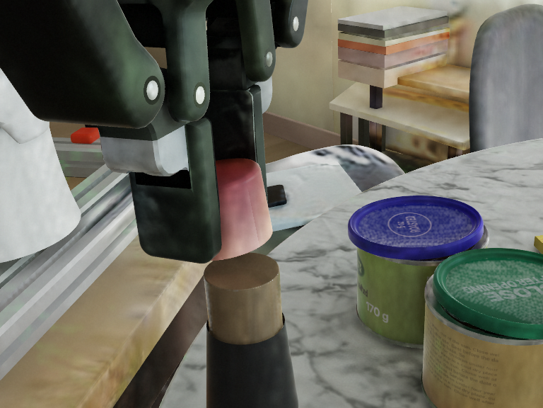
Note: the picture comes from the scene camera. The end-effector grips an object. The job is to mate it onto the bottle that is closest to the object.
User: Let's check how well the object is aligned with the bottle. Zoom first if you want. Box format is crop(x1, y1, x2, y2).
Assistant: crop(160, 150, 330, 320)
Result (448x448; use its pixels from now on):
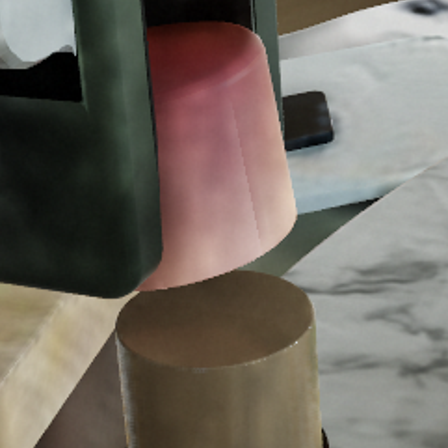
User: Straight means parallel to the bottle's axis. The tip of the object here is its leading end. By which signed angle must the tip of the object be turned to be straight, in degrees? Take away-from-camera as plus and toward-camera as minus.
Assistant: +4.0°
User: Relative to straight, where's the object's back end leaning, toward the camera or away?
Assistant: It's leaning away from the camera.
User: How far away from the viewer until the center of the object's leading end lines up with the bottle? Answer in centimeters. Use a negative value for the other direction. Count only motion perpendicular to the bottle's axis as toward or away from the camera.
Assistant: -0.1
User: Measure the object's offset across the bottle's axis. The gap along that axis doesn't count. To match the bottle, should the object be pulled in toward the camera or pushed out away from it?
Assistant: Pulled in
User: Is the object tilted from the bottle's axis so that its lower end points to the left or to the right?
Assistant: Right
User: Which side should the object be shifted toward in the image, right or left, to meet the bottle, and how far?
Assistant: Right, 3 mm
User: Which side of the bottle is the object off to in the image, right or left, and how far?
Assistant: Left, 3 mm
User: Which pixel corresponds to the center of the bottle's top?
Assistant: [214, 315]
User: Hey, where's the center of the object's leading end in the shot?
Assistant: [180, 236]
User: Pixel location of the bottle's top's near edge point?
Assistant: [219, 368]
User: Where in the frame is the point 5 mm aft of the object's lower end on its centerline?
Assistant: [169, 192]
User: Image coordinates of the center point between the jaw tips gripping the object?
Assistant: [127, 219]
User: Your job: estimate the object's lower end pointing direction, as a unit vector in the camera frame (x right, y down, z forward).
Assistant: [0.20, 0.92, 0.35]
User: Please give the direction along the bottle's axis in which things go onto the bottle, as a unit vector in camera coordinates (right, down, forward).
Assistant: [0.05, 0.91, 0.41]
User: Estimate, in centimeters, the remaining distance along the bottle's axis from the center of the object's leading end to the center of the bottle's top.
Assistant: 0.9 cm
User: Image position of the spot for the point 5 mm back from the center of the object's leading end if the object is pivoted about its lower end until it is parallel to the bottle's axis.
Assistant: [176, 193]
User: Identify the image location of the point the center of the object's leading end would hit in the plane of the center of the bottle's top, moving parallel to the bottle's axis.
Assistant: [187, 312]
